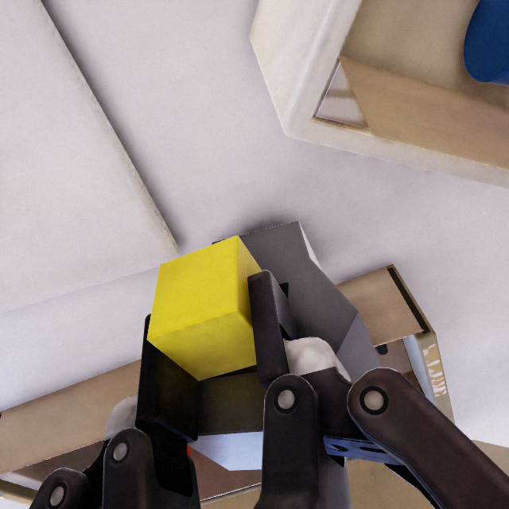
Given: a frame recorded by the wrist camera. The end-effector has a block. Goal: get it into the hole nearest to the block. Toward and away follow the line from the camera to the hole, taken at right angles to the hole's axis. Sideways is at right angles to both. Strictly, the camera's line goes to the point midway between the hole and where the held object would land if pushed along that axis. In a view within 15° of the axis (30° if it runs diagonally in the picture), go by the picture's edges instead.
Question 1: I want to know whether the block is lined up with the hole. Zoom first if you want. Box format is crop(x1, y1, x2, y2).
crop(140, 260, 350, 470)
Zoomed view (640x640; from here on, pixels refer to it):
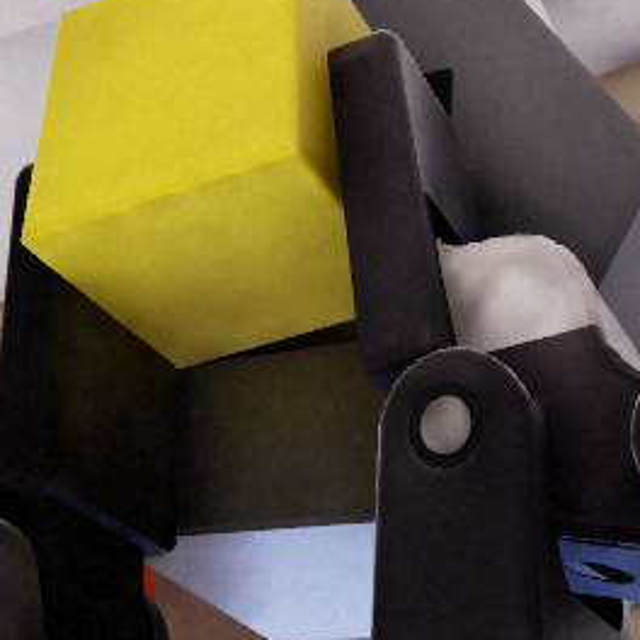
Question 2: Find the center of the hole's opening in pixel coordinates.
(314, 212)
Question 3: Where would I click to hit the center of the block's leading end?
(296, 219)
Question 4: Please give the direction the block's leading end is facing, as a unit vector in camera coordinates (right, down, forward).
[0.42, 0.62, 0.66]
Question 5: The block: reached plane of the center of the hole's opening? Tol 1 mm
Yes
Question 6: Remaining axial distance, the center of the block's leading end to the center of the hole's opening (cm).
0.1 cm
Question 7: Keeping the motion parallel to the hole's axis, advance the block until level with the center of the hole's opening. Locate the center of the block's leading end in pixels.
(300, 223)
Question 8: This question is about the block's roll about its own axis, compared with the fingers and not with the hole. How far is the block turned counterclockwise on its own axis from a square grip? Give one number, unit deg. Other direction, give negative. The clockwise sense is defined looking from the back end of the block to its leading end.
-5
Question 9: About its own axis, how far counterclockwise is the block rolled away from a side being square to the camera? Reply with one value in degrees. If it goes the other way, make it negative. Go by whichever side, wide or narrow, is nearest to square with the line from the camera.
-34
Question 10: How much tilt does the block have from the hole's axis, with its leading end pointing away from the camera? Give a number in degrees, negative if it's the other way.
-1
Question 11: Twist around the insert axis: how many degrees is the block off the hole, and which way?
7°, counterclockwise
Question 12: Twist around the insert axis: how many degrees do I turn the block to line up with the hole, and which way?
7°, clockwise
